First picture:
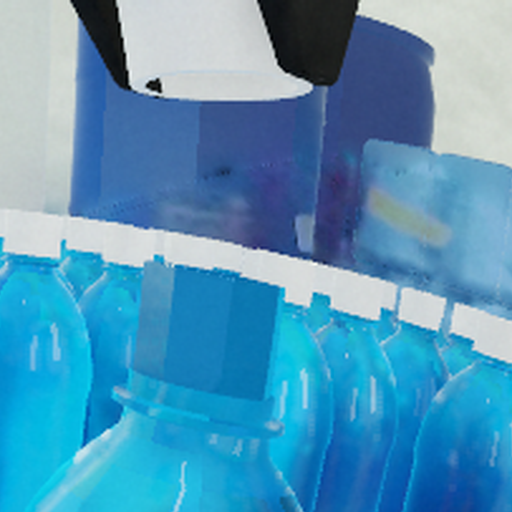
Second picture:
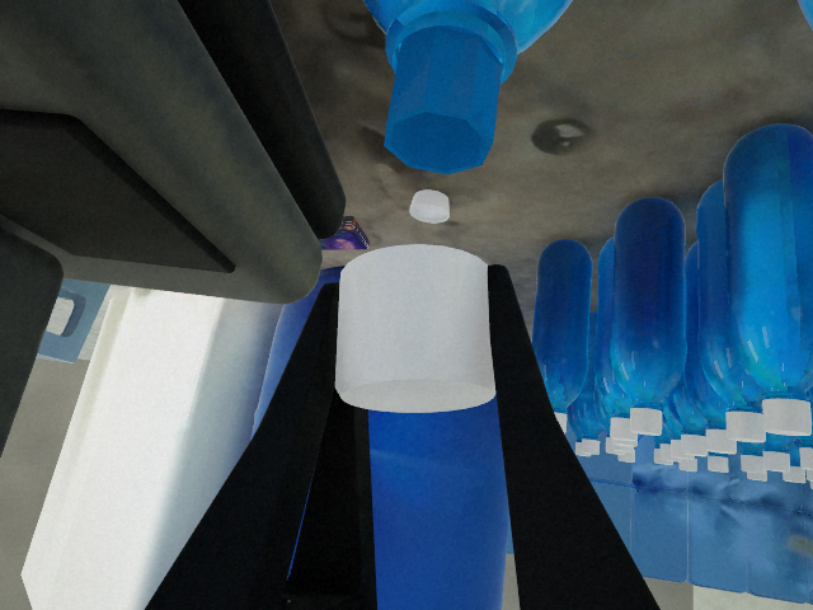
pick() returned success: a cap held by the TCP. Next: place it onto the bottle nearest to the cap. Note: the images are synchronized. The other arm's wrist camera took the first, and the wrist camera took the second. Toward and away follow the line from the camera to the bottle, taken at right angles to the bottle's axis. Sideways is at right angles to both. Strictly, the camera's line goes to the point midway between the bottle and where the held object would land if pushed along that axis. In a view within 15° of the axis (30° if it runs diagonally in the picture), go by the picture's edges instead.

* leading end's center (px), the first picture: (221, 86)
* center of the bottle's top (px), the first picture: (216, 273)
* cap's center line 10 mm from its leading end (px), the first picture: (213, 32)
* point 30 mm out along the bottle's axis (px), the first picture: (230, 111)
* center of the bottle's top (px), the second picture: (436, 144)
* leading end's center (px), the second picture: (415, 281)
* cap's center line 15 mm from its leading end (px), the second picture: (416, 351)
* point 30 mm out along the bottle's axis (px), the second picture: (418, 266)
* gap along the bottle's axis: 3.41 cm
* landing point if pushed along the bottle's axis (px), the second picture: (437, 137)
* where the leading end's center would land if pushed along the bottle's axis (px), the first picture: (205, 271)

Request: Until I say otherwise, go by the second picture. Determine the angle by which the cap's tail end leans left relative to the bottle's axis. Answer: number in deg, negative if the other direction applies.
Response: -9

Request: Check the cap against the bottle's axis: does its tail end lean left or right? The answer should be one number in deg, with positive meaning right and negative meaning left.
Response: 9

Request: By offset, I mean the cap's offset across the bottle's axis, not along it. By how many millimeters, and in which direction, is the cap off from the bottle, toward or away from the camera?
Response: 2.5 mm toward the camera

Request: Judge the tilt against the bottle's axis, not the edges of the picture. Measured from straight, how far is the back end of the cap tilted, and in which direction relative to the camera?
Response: 6°, toward the camera

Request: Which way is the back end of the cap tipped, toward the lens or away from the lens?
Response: Toward the lens

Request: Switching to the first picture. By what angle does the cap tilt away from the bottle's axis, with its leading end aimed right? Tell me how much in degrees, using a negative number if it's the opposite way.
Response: 10

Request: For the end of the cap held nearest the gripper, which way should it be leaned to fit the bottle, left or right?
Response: right

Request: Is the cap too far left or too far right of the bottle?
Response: left
